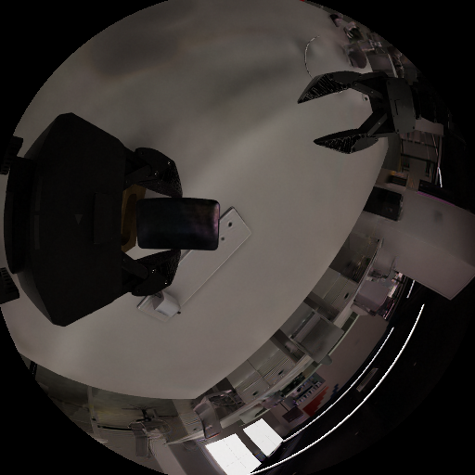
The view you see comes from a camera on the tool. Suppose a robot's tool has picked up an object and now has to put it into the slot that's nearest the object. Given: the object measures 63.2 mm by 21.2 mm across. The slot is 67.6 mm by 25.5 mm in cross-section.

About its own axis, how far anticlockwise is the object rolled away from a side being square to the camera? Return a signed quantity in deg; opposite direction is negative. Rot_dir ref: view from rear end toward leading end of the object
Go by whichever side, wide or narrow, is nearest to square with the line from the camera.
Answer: 10
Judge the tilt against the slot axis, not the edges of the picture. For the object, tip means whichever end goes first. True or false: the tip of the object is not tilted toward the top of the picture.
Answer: True
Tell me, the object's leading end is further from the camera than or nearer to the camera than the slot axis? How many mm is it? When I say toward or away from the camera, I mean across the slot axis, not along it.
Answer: Can't tell exactly from this view: probably between 8.0 mm nearer and 5.0 mm further. I'd look again from closer, or from another side.
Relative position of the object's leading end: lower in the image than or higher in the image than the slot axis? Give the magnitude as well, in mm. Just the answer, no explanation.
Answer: 0.8 mm lower
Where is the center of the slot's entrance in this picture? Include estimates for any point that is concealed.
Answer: (128, 219)
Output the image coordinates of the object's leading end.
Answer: (136, 223)
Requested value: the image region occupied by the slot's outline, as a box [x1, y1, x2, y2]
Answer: [121, 193, 136, 245]
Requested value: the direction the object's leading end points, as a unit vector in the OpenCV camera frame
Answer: [-0.99, -0.03, -0.17]
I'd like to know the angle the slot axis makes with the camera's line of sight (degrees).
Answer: 63
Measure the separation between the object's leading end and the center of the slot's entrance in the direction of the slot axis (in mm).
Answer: 13.3
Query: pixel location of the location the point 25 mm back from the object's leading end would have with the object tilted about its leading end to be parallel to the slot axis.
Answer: (154, 228)
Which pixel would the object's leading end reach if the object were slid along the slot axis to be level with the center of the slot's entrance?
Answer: (128, 220)
